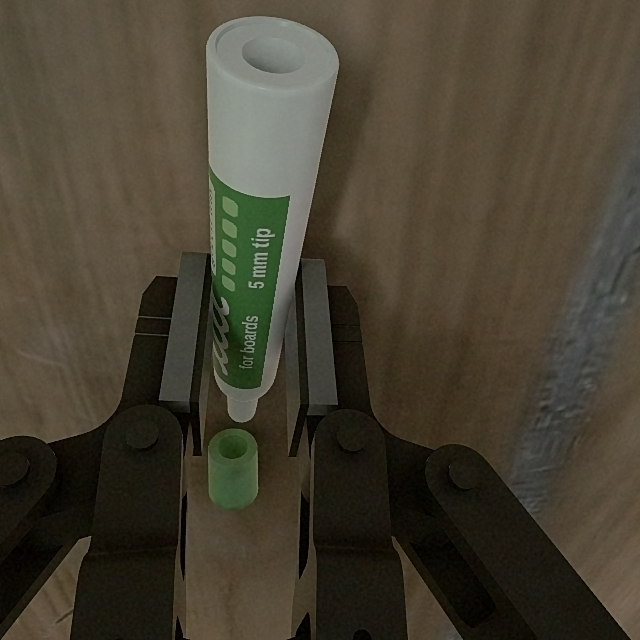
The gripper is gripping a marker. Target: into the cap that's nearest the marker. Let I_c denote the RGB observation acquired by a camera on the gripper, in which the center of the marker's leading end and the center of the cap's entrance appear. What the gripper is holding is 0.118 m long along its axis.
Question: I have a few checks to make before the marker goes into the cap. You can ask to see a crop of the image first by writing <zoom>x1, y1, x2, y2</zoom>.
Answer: <zoom>110, 270, 320, 480</zoom>
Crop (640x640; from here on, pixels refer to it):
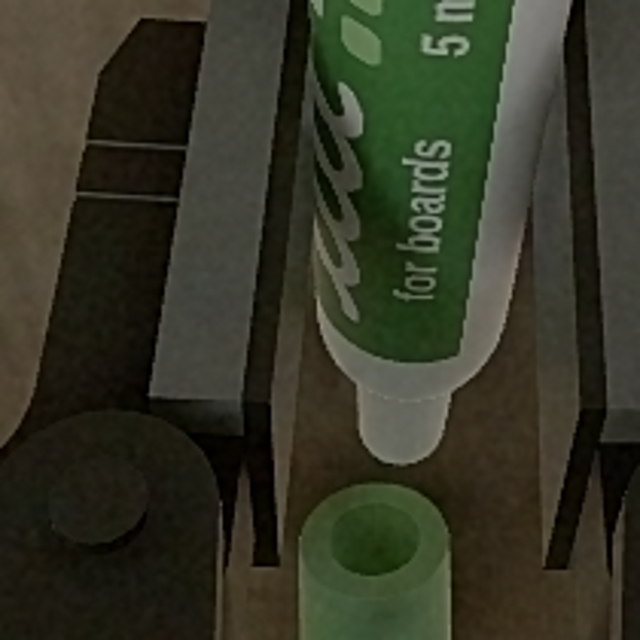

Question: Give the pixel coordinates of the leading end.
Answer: (390, 462)

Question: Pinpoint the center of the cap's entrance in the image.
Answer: (374, 539)

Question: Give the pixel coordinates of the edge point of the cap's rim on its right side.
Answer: (420, 537)

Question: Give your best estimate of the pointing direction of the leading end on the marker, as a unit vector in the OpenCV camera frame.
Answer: [-0.15, 0.57, 0.81]

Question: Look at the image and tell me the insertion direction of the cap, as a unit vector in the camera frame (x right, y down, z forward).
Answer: [-0.08, 0.78, 0.62]

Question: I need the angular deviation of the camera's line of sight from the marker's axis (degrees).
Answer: 25

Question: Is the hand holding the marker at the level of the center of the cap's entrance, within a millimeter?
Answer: no

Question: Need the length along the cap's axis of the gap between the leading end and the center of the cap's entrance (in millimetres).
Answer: 16

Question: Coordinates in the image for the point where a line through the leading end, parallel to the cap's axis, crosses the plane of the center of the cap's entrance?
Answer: (391, 564)

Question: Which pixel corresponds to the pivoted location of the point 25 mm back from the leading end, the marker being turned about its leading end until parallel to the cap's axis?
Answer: (388, 276)

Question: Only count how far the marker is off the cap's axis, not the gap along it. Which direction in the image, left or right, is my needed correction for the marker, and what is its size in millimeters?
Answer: Left, 2 mm

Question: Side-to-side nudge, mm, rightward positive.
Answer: -2 mm

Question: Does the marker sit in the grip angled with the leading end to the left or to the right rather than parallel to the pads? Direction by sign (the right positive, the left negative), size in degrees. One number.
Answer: -1

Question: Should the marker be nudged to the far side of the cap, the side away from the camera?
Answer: Yes

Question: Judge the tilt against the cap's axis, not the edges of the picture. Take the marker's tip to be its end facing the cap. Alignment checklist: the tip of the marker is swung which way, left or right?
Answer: left

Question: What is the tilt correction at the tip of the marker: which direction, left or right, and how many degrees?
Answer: Right, 2°

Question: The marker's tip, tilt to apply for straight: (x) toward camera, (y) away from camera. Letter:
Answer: x

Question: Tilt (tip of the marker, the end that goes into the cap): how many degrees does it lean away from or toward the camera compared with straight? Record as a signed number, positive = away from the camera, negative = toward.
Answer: 16°
